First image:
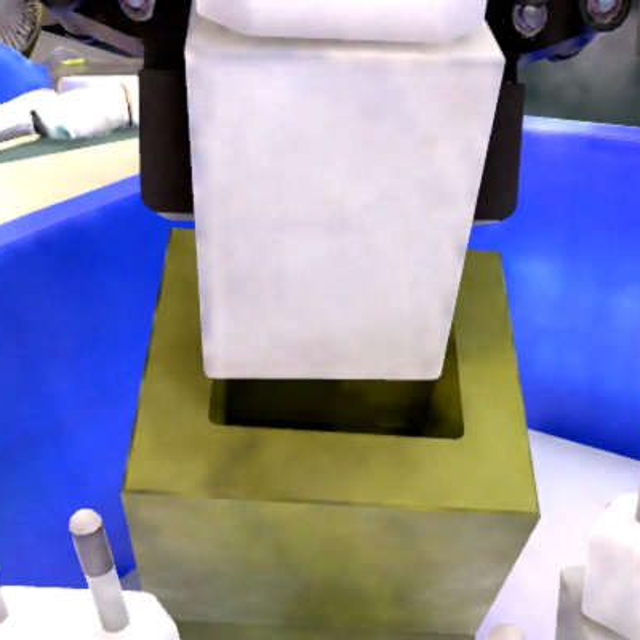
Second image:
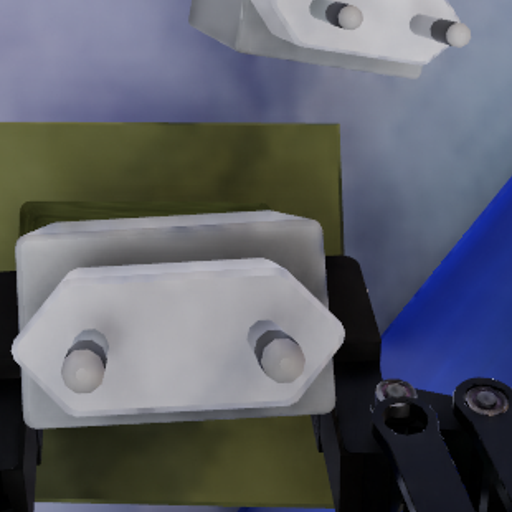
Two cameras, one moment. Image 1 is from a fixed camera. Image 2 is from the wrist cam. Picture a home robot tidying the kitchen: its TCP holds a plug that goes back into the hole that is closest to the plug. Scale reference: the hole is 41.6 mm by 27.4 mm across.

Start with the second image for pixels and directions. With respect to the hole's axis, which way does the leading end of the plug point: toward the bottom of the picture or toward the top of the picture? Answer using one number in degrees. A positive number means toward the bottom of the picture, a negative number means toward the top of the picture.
-9

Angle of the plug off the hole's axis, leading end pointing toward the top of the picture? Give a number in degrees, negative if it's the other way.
9

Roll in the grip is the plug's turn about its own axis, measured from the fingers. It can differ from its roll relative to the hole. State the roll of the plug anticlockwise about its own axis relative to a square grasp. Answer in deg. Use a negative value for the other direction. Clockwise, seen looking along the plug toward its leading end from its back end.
0

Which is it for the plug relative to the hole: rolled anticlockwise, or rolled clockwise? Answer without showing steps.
anticlockwise

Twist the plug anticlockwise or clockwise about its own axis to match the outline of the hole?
clockwise

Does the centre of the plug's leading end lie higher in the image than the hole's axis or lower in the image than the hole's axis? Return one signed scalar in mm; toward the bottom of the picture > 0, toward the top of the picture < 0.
0.9

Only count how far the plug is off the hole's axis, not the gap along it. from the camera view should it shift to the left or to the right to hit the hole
to the left

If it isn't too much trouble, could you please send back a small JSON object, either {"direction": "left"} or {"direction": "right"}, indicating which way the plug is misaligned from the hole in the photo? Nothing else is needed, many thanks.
{"direction": "right"}

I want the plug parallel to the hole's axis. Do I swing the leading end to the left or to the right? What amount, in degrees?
right, 1 degree

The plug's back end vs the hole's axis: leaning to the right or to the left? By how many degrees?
right, 1 degree
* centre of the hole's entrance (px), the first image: (337, 367)
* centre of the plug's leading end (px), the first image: (320, 336)
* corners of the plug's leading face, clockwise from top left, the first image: (209, 293), (421, 297), (441, 382), (203, 381)
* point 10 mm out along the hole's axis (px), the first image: (343, 326)
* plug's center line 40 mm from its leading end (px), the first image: (336, 90)
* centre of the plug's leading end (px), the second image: (166, 289)
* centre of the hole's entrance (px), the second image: (144, 286)
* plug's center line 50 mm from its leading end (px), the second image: (174, 325)
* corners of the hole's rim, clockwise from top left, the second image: (20, 200), (271, 202), (275, 376), (14, 372)
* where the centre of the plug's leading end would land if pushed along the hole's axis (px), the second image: (166, 292)
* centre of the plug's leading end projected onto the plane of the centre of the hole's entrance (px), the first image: (317, 362)
